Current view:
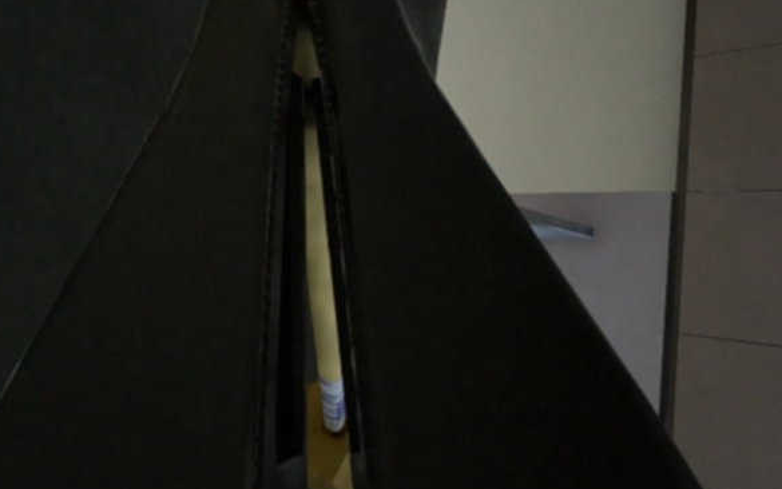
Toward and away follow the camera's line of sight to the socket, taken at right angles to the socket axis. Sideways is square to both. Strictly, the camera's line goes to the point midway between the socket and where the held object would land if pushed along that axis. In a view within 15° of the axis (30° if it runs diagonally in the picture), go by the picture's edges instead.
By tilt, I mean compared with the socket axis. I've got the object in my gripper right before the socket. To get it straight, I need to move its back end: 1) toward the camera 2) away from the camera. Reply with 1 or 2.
2
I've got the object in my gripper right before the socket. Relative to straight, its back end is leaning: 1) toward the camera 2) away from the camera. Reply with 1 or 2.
1
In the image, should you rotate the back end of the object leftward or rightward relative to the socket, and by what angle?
Leftward, 4°
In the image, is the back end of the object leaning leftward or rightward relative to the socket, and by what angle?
Rightward, 4°
